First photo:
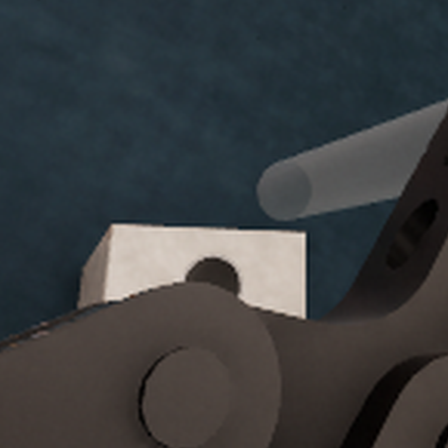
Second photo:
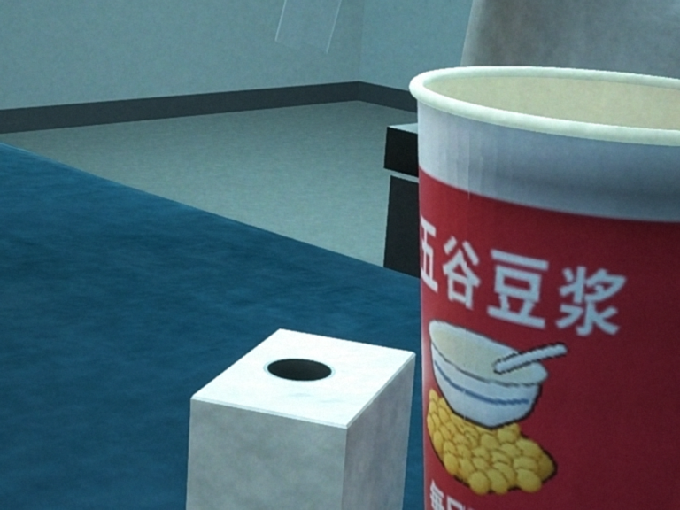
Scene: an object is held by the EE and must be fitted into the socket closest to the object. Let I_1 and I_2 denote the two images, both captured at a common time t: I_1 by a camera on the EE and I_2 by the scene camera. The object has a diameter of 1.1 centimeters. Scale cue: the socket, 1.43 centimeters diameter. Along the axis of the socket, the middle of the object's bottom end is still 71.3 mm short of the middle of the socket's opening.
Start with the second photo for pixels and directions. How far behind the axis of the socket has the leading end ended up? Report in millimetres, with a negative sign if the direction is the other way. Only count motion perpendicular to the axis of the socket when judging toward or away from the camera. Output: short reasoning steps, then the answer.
The second photo: leading end at (301, 46), socket at (299, 369)
The first photo: leading end at (284, 190), socket at (212, 287)
Let g be the gap along the axis, d the offset away from the second photo's camera, and s the offset to the right in the second photo
s ≈ -3.9 mm
In the second photo it looks 66.0 mm out along the axis: 0.94 g + 0.34 d = 66.0
In the first photo it looks 20.8 mm out along the axis: 0.31 g + 0.88 d - 0.35 s = 20.8
Solving: g = 71.3 mm, d = -3.0 mm
=> -3.0

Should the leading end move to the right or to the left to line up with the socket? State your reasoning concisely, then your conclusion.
Leading end at (301, 46), socket at (299, 369)
Gap along the axis ≈ 71.3 mm
Pushed straight in, it lands at (281, 372)
Its miss has a component of 17.8 px to the left
Scale that way ≈ 4.55 px/mm
Offset = 17.8 / 4.55 = 3.9 mm
=> right

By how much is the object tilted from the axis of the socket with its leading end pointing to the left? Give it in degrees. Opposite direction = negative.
+11
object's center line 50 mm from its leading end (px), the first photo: (389, 160)
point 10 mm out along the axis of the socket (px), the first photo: (222, 278)
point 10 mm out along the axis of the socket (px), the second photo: (302, 326)
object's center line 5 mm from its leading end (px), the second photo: (307, 22)
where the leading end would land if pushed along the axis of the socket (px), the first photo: (197, 275)

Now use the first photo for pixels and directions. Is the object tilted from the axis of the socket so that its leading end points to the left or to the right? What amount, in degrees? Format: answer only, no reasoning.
left, 2 degrees
